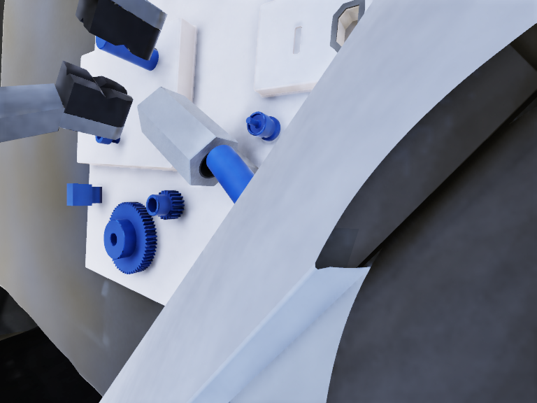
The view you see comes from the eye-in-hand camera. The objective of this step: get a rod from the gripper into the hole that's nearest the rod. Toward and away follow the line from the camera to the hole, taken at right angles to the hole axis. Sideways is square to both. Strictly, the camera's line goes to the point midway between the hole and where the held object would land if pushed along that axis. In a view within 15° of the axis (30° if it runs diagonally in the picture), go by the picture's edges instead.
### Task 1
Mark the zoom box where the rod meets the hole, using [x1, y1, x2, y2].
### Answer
[180, 100, 290, 210]
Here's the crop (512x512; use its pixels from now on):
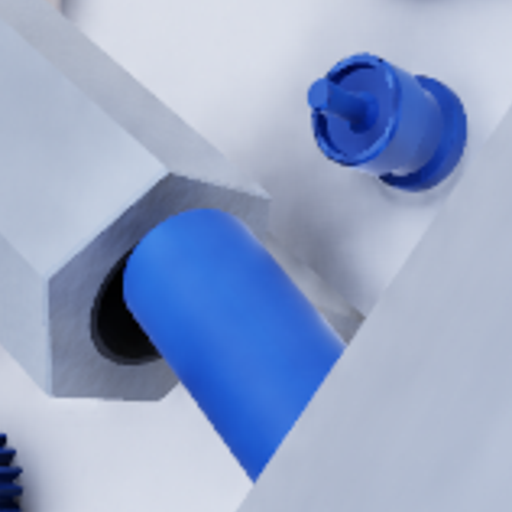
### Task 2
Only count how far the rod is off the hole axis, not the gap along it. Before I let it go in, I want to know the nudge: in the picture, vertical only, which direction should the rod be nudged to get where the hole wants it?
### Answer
Down
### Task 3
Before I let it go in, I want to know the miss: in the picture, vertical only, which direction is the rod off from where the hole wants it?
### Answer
Up
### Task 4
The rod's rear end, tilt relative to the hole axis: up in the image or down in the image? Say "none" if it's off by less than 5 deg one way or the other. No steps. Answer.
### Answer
down
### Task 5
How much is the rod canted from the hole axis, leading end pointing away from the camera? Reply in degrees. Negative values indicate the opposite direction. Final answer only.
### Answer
7
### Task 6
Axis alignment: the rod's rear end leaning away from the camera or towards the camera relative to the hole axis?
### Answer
towards
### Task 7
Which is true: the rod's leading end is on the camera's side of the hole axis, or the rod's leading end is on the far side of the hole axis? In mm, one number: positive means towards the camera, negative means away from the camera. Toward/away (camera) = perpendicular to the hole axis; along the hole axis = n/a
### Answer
5.8
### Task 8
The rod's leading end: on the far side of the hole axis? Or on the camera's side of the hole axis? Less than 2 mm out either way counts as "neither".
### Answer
camera's side
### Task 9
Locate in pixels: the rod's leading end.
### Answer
(187, 266)
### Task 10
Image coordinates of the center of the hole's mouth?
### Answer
(163, 296)
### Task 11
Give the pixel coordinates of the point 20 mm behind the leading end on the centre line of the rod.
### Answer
(281, 388)
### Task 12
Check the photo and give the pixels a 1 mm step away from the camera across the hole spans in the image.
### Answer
5.9
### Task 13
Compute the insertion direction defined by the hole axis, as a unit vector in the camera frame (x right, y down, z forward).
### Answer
[-0.66, -0.62, 0.42]
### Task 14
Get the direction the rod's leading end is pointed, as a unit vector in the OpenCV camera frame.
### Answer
[-0.54, -0.66, 0.53]
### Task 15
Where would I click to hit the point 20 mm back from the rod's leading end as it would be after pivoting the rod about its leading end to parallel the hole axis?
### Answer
(309, 382)
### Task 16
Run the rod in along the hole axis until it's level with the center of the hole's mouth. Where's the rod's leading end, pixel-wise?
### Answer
(164, 244)
